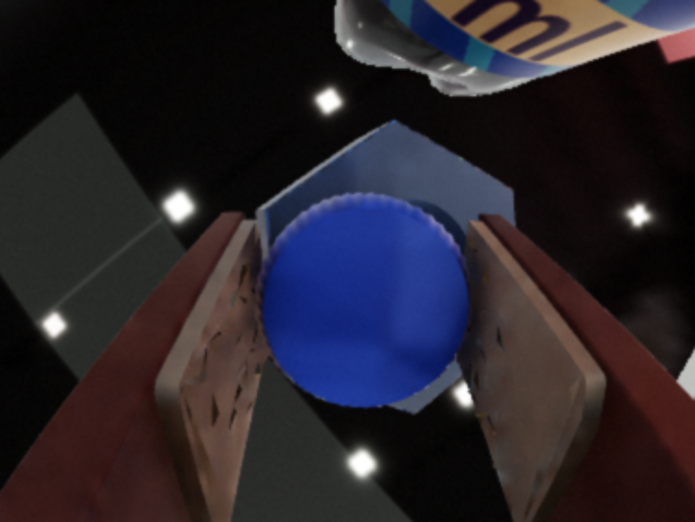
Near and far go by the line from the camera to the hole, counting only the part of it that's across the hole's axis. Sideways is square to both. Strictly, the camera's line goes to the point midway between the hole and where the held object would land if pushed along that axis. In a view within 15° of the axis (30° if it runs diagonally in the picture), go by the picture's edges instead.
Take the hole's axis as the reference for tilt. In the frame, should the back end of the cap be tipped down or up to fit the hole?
up
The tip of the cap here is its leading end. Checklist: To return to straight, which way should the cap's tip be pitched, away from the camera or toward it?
The tip should be pitched 10.8° toward the camera.
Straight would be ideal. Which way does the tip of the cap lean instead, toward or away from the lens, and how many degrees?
Away from the lens, 10.8°
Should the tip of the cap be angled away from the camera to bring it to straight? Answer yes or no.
no
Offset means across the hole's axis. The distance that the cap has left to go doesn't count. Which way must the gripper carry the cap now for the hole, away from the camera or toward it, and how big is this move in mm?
Away from the camera, 14.5 mm.
